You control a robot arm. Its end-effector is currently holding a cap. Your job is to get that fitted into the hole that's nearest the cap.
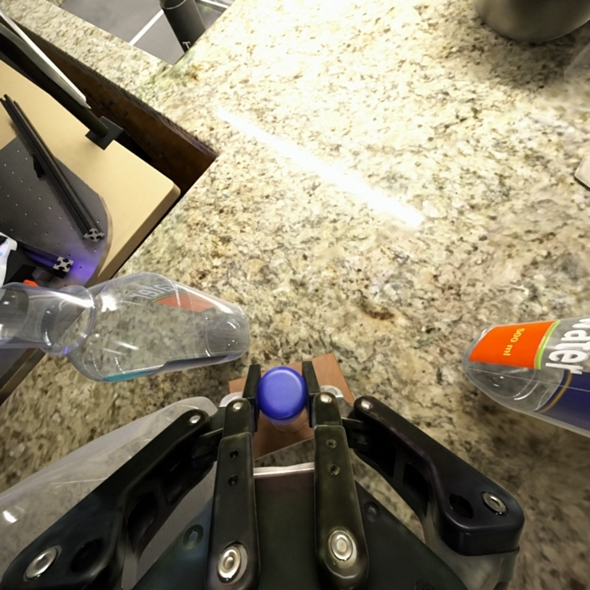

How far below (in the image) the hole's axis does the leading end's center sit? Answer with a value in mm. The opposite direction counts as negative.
1
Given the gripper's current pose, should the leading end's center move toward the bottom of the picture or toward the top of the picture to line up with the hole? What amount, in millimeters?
1 mm up
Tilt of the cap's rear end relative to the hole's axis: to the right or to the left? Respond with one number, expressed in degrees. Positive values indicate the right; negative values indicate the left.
-3
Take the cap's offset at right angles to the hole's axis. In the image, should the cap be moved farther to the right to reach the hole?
Yes
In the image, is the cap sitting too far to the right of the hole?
No
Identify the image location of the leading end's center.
(282, 398)
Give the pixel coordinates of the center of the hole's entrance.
(288, 408)
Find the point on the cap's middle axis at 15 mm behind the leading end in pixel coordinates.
(282, 393)
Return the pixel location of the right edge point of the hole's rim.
(309, 408)
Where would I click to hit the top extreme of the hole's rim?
(289, 386)
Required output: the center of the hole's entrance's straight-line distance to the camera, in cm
19.2 cm
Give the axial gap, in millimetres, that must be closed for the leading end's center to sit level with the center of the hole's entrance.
Unclear when looking along the axis: probably 22 to 42 mm. A look from the side would settle it.
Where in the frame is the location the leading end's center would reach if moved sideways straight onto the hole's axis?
(291, 397)
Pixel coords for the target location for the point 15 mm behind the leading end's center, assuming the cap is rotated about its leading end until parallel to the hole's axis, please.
(283, 391)
